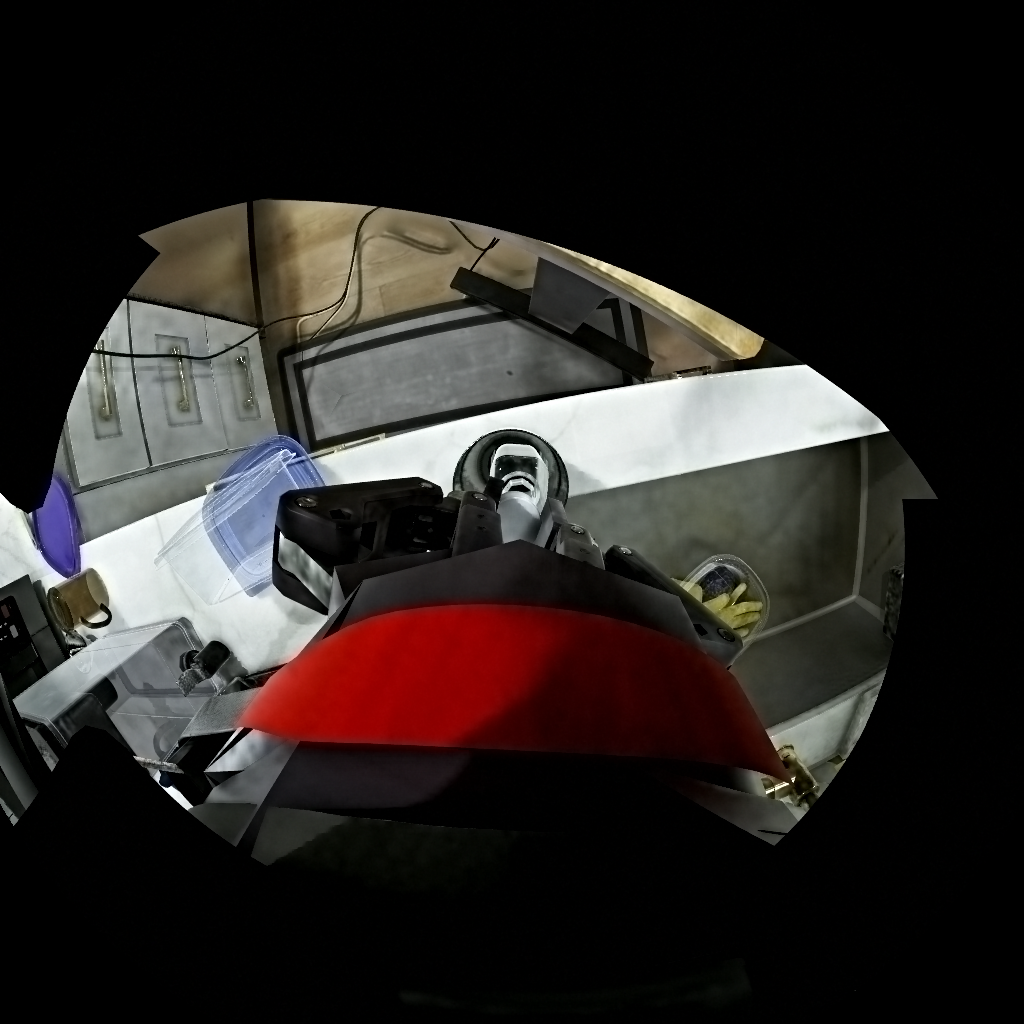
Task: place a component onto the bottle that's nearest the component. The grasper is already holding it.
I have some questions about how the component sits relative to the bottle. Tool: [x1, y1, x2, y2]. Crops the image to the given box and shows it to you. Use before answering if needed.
[460, 460, 570, 570]
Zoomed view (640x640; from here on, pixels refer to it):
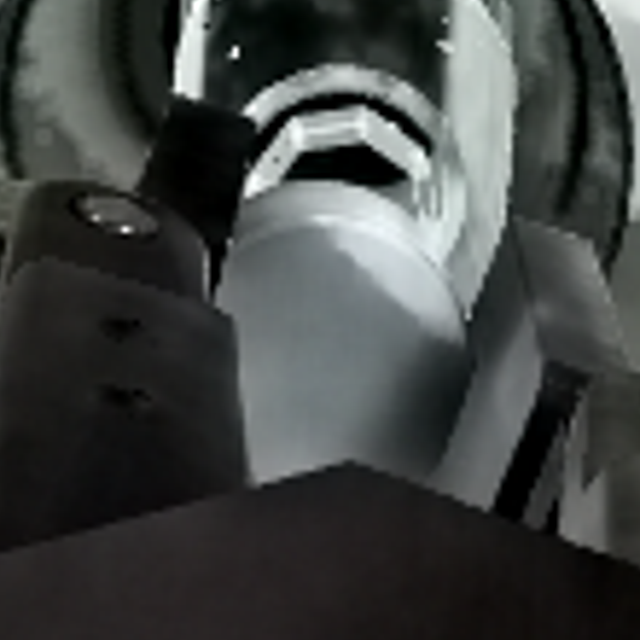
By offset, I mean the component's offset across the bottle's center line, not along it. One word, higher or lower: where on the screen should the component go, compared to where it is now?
higher
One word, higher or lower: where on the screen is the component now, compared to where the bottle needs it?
lower
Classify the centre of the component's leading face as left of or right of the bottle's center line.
left
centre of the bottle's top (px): (344, 222)
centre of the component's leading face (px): (314, 319)
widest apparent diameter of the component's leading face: 284 px
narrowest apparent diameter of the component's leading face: 275 px
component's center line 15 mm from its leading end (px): (317, 363)
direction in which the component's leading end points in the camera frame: [-0.01, -0.21, 0.98]
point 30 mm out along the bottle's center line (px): (353, 305)
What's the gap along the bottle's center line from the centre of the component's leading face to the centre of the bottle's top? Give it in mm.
Can't tell exactly when looking along the axis: roughly 18 to 40 mm. A look from the side would settle it.
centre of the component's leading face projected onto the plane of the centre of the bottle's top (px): (311, 248)
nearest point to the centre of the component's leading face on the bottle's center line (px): (351, 289)
